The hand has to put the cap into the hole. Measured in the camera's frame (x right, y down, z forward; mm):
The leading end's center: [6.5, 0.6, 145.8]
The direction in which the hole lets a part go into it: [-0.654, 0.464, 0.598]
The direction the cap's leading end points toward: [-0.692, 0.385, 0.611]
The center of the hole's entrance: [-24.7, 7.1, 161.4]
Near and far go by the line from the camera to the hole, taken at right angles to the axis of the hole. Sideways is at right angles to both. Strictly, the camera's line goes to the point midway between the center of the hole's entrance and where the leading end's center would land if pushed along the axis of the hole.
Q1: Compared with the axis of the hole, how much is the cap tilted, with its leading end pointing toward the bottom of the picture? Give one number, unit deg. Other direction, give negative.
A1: -4.9
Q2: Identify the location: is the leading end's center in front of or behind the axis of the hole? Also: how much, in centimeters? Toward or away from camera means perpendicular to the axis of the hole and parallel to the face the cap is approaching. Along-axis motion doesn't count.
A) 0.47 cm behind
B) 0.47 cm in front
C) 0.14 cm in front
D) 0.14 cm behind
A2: A
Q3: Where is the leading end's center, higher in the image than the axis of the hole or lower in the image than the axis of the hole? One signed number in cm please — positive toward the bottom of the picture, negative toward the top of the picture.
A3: 1.29
